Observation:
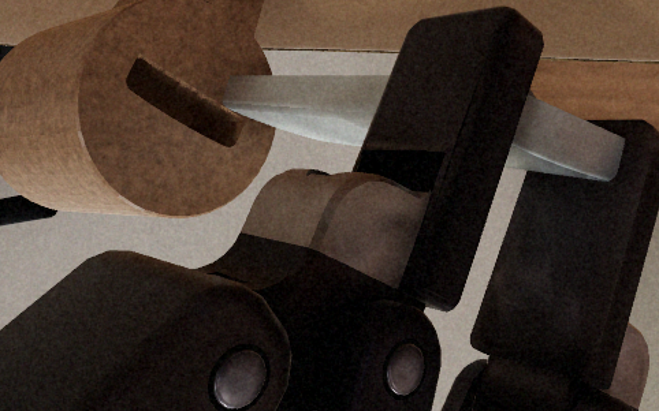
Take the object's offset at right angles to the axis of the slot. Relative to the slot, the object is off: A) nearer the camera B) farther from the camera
B

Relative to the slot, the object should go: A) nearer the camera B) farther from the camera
A

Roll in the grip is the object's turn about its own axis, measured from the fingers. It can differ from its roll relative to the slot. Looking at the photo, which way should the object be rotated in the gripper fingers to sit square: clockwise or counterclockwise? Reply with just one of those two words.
clockwise

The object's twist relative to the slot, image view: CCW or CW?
CCW

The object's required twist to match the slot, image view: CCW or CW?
CW

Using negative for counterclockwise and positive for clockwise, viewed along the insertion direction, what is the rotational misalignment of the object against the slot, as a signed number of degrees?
-10°

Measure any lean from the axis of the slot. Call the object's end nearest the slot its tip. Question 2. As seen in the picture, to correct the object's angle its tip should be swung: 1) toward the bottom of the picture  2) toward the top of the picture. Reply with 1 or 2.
1

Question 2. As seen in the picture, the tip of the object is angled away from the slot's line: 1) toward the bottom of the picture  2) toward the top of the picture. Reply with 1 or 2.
2

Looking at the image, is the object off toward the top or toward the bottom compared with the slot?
It's off toward the bottom of the image.

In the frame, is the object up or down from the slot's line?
It's down from the line in the frame.

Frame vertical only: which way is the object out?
Toward the bottom

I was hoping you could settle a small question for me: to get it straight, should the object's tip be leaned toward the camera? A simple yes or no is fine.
Yes

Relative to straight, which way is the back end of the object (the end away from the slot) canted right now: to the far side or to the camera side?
Camera side
